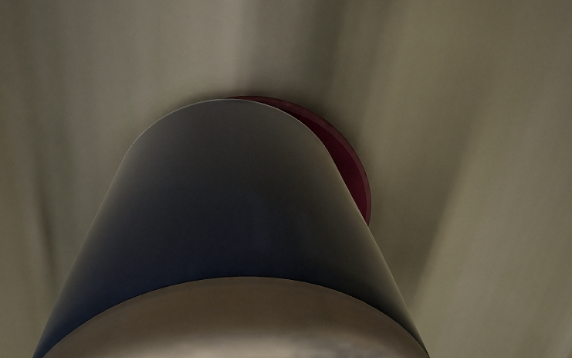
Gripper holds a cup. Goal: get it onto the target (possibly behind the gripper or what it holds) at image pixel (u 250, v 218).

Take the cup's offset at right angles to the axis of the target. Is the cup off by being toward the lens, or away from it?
Toward the lens, 9.4 mm.
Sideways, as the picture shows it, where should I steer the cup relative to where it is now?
Further right
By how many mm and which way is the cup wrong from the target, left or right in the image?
7.6 mm left
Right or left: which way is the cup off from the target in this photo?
It's off to the left.
